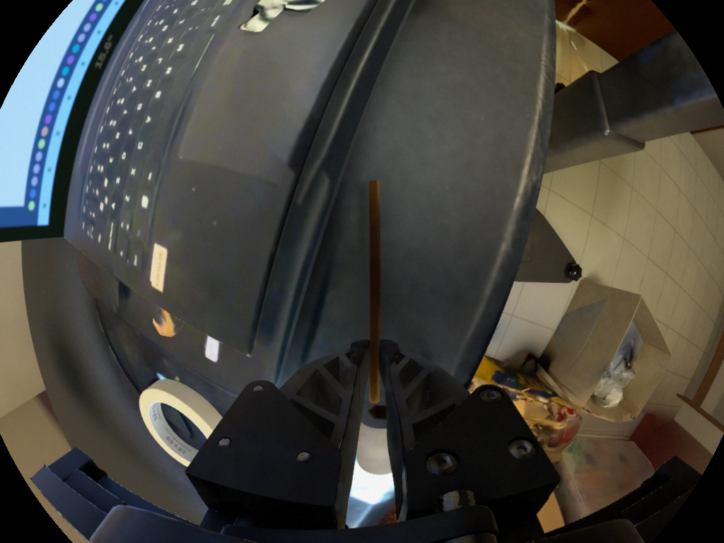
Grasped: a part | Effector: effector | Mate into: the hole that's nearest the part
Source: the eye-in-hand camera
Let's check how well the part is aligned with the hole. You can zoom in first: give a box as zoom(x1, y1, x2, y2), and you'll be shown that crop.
zoom(330, 340, 430, 440)
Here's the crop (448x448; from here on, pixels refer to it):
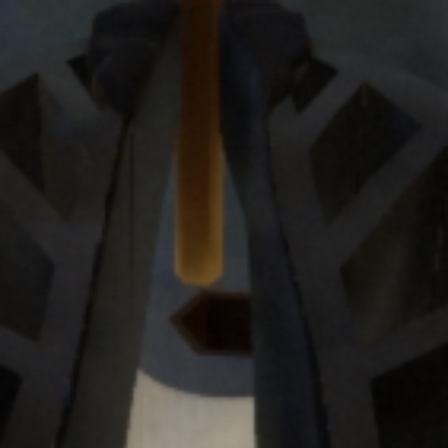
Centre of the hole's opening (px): (230,323)
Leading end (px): (198,274)
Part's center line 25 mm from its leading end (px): (200,51)
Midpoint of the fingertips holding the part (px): (200,70)
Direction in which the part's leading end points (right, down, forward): [0.01, 1.00, 0.05]
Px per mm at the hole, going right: 9.4
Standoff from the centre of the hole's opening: 8.1 mm
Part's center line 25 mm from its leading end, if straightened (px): (199,65)
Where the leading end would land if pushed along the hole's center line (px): (197,332)
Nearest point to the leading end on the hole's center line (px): (231,265)
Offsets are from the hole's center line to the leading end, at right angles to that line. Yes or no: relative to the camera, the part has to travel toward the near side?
No
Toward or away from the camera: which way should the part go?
Away from the camera
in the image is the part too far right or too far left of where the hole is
too far left
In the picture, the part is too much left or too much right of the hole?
Too much left
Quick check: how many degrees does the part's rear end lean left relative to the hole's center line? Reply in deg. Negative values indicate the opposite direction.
0
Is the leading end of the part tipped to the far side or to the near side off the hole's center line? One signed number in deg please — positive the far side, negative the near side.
-7
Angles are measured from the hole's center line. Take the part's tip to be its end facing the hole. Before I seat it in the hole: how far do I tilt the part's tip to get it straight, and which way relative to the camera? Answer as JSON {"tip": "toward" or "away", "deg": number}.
{"tip": "away", "deg": 7}
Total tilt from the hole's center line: 7°
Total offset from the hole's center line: 3.8 mm
